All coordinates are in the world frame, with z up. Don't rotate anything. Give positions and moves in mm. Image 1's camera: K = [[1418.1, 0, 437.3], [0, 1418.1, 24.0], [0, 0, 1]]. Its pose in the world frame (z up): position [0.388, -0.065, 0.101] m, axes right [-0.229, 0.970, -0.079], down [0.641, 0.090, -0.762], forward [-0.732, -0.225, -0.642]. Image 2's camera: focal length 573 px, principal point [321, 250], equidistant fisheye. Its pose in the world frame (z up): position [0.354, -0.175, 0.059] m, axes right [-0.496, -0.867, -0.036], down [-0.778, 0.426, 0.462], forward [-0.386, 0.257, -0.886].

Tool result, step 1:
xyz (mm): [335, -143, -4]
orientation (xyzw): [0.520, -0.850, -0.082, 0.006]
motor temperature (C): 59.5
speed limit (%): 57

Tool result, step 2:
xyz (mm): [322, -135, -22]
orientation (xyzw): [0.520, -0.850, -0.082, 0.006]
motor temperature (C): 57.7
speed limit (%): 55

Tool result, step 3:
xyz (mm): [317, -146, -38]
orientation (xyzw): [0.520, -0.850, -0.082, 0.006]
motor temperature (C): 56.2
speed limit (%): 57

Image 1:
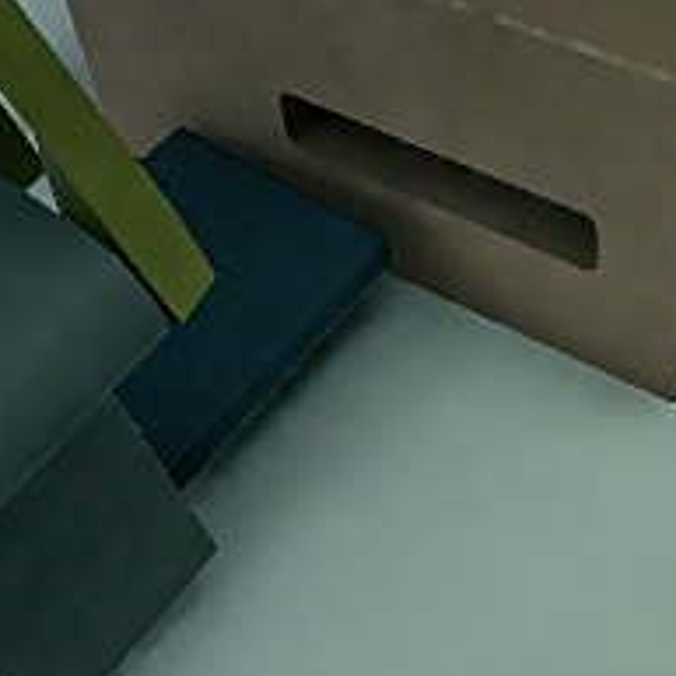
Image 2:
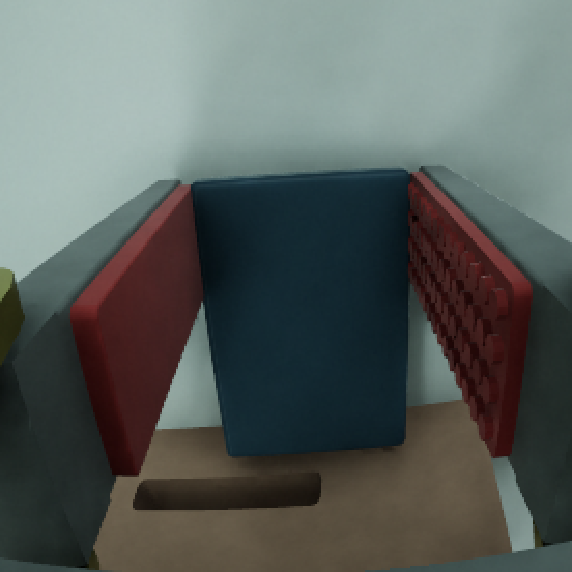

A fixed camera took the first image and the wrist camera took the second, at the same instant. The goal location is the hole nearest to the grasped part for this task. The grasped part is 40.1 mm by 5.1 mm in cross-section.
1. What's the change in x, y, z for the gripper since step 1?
[-18, -3, -34]

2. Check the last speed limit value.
57%

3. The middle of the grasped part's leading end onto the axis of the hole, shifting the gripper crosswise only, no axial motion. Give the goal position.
[324, -126, -29]
